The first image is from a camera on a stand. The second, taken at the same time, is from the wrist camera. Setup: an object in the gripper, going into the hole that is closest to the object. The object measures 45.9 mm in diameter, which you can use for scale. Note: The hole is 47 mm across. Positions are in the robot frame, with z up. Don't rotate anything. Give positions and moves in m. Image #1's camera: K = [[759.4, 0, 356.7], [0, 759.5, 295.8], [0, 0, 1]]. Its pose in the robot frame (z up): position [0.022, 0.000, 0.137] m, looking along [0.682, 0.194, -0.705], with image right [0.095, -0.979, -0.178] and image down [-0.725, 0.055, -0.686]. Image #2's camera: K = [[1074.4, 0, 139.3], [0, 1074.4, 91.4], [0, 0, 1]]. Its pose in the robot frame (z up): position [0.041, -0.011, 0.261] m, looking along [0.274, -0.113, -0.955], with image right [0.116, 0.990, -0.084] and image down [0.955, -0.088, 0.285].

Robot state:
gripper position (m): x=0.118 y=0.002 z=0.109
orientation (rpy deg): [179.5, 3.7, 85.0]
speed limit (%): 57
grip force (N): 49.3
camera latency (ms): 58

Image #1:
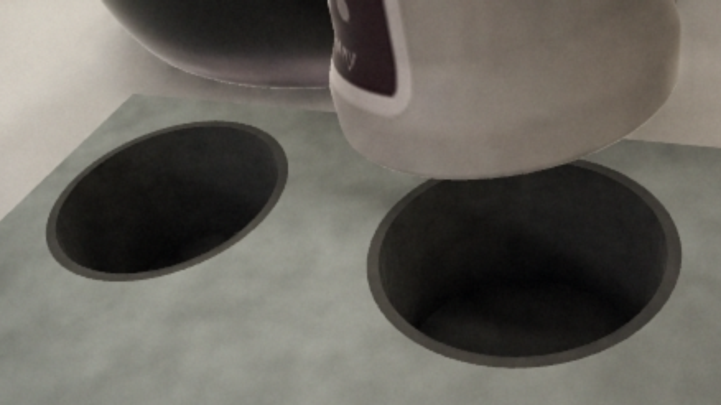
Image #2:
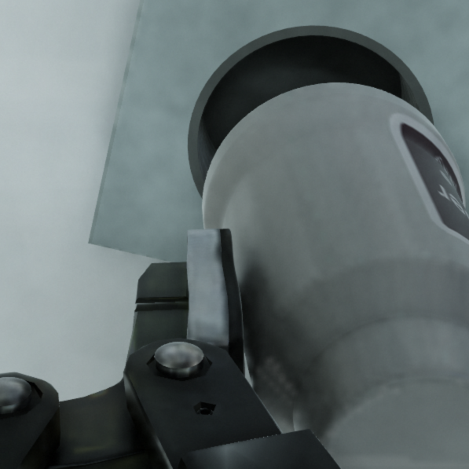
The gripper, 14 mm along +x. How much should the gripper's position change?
x=0.014 y=0.000 z=0.000
